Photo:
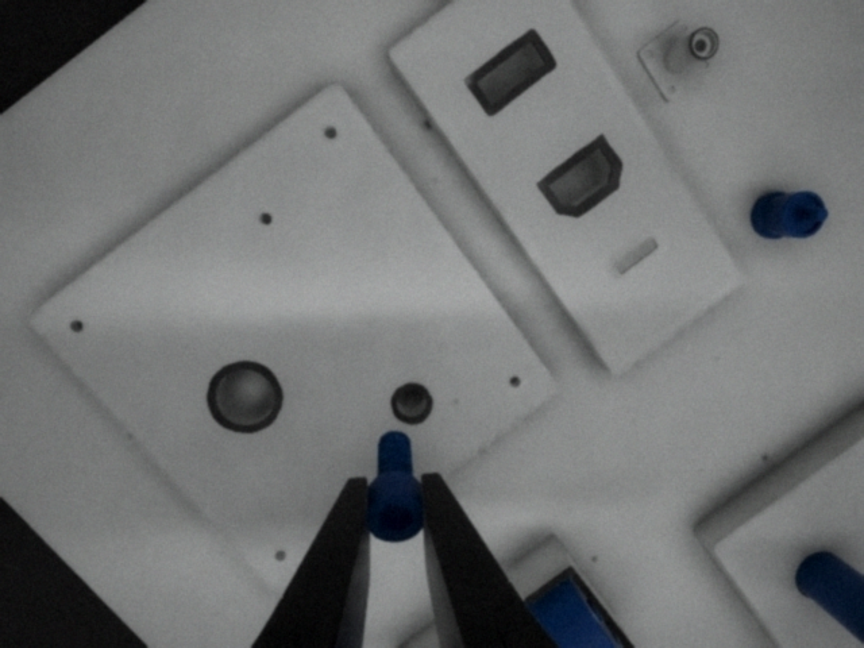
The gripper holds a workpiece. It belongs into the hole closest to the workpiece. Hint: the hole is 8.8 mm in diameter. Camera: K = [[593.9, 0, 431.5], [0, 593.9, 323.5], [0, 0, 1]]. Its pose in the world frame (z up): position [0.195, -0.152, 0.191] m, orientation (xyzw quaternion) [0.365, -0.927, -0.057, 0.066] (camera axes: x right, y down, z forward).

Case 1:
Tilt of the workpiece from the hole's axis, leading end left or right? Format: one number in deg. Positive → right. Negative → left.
+1.5
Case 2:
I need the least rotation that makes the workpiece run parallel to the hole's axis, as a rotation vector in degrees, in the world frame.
[9, 9, 0]
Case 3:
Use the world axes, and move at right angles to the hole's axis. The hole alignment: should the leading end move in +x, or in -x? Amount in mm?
-x, 2.9 mm
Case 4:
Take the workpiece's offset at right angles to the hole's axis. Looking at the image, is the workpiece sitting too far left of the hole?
Yes
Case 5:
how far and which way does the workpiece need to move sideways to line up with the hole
6.0 mm right
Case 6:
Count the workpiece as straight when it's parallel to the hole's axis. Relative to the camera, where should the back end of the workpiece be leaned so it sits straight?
Toward the camera
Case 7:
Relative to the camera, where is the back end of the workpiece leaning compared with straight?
Away from the camera
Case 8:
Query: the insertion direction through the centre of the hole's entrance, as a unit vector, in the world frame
[0.00, 0.00, -1.00]
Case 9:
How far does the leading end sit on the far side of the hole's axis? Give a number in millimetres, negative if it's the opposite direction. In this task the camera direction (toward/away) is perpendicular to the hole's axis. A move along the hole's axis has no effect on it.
+1.3
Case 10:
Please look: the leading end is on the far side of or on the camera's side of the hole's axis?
Far side
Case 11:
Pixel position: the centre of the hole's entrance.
(411, 403)
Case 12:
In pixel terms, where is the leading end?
(394, 443)
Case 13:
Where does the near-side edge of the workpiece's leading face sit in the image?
(392, 429)
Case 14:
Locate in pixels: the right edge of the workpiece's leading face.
(410, 441)
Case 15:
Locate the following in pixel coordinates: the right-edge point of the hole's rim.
(426, 402)
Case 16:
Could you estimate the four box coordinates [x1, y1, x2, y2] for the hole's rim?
[397, 389, 426, 418]
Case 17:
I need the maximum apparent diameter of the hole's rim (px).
29 px
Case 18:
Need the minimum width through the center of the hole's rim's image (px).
28 px
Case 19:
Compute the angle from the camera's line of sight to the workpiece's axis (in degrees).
32.9 degrees
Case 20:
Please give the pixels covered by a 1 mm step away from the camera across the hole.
3.2
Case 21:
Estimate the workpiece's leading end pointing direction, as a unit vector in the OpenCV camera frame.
[-0.08, -0.37, 0.93]
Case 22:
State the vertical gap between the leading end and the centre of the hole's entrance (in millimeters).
28.2 mm
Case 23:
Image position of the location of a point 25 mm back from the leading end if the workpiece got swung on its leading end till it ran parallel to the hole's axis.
(396, 484)
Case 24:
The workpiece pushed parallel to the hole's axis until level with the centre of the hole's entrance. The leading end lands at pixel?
(392, 410)
